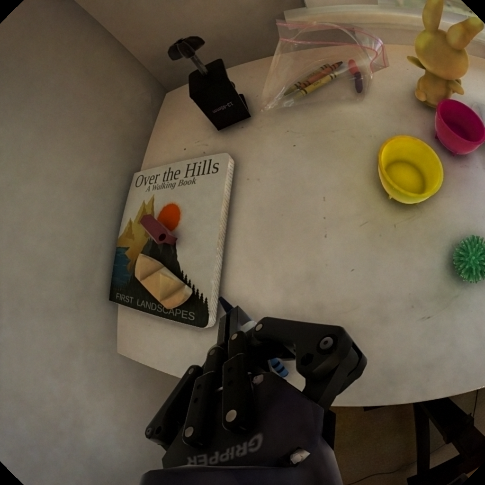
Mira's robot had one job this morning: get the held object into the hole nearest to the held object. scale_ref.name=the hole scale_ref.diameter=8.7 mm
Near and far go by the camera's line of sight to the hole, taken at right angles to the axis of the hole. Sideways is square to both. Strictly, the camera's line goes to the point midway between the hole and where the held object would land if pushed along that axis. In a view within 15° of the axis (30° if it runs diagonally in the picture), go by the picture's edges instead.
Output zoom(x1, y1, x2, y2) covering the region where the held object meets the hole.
zoom(150, 190, 290, 330)
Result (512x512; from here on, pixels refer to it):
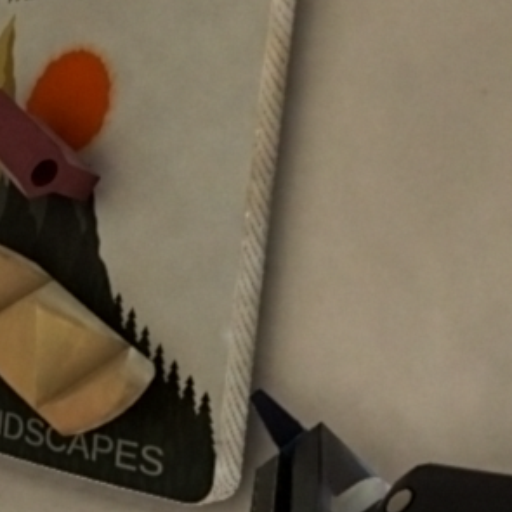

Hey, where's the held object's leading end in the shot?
[253, 391]

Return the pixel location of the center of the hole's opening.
[44, 173]

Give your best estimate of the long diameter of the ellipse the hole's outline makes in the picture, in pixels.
32 px

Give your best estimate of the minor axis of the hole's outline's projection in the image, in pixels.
22 px

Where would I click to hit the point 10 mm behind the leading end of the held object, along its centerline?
[282, 428]

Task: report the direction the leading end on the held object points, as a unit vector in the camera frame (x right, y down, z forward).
[-0.62, -0.77, 0.12]

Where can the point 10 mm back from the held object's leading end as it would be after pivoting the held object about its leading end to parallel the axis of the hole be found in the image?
[286, 421]

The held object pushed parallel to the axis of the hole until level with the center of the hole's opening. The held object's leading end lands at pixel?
[39, 178]

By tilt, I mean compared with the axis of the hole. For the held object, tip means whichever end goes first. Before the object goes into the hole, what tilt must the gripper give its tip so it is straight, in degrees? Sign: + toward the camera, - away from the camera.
-22°

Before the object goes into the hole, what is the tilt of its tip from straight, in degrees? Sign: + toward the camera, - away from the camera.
+22°
